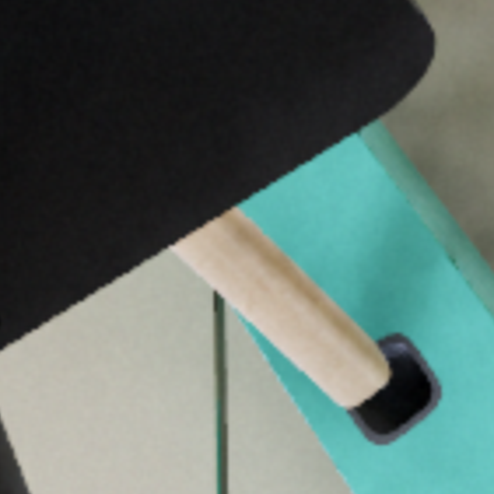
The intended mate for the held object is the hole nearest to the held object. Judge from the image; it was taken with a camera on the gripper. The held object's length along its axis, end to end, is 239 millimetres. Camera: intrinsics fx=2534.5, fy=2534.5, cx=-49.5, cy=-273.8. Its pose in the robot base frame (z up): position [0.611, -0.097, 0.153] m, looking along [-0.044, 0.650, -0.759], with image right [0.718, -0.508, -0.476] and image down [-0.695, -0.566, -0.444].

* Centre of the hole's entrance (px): (388, 388)
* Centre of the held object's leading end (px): (357, 372)
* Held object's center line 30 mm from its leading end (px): (253, 275)
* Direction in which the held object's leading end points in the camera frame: [0.52, 0.56, 0.64]
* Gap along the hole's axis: 0.37 cm
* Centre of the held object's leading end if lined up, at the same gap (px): (378, 381)
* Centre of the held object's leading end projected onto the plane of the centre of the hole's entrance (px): (367, 380)

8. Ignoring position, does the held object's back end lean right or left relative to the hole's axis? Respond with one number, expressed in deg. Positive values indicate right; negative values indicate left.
-4

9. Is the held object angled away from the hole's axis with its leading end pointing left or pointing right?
Right

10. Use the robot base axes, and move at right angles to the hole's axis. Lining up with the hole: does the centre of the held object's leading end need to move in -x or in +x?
+x

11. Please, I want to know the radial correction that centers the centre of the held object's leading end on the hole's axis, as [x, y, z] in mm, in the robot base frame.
[1.3, -2.8, 0.0]

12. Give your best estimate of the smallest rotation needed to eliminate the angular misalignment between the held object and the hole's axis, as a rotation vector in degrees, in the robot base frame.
[9, -2, 0]

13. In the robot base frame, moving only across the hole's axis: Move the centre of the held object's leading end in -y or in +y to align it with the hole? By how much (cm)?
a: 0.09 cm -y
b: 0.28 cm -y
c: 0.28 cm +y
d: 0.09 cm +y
b

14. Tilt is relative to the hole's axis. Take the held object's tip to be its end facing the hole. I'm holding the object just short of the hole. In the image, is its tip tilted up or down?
Down

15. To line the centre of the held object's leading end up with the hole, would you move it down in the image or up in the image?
Down

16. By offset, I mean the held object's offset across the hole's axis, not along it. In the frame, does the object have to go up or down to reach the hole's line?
It has to go down in the frame.
